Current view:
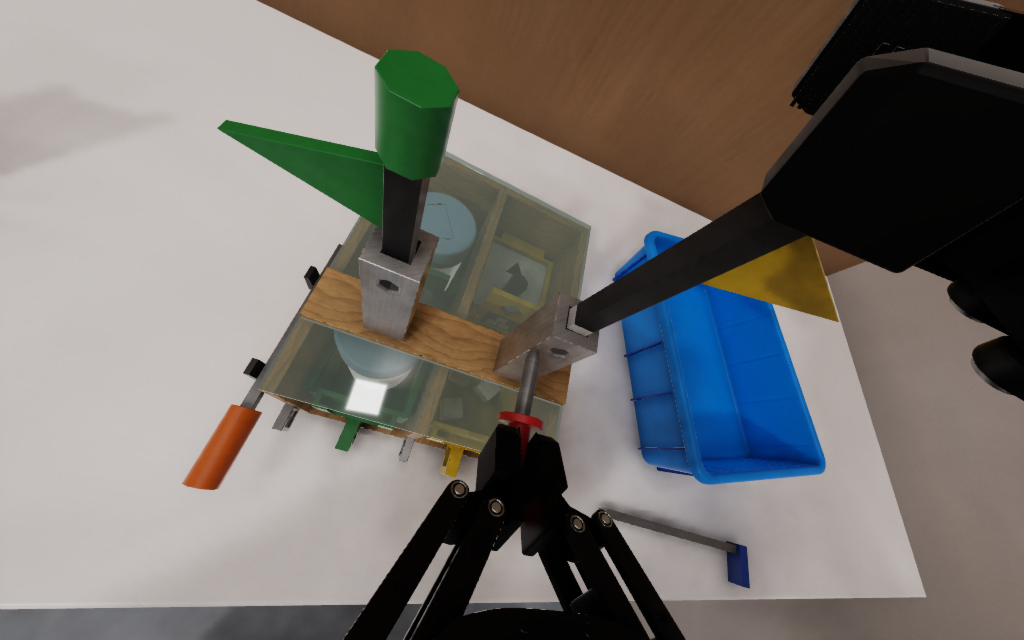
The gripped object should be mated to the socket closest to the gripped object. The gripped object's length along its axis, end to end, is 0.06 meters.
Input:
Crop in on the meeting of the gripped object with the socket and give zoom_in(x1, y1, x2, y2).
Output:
zoom_in(480, 320, 600, 440)
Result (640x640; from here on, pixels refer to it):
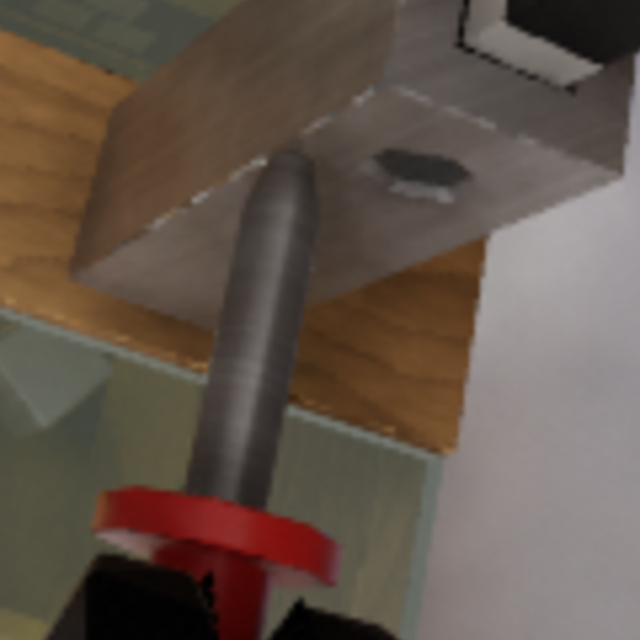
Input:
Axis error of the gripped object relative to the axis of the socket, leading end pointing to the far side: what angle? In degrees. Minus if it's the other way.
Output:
-2.6
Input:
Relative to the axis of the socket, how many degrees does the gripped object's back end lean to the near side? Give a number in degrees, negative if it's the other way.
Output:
-2.6
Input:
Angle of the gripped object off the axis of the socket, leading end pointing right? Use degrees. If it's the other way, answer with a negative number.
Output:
-0.6
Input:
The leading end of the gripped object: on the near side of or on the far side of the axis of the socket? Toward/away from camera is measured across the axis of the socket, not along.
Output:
near side
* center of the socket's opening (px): (421, 175)
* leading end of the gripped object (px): (293, 156)
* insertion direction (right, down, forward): [0.22, -0.87, 0.44]
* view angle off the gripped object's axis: 70.6 deg
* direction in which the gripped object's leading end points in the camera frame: [0.21, -0.89, 0.40]
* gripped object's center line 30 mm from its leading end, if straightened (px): (208, 557)
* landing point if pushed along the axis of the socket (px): (296, 139)
